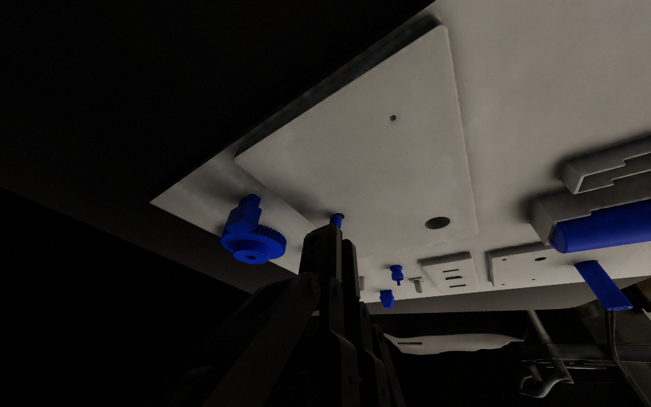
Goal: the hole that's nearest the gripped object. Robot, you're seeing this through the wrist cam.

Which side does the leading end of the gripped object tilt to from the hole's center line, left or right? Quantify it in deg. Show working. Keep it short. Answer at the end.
Leading end at (336, 218)
10 mm back along its center line: (334, 229)
If it were straight, that would be at (336, 230)
The difference has a component of 2.0 px left
At about 1.46 px/mm, that's 2.0 / 1.46 = 1.4 mm
Its rear end leans asin(1.4 / 10) = 8° that way, so its leading end points right
So: Right, 8°
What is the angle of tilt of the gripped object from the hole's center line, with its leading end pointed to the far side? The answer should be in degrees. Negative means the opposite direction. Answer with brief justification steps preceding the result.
If it were straight, the gripped object would be seen about 56° from end-on
It's seen about 52° from end-on
Its rear end leans 56 - 52 = 4° to the near side, so its leading end points to the far side
So: 4
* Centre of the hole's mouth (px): (337, 216)
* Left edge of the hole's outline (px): (331, 216)
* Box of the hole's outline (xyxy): [331, 213, 344, 220]
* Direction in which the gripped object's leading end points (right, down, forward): [0.18, -0.73, 0.66]
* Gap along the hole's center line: 1.9 mm
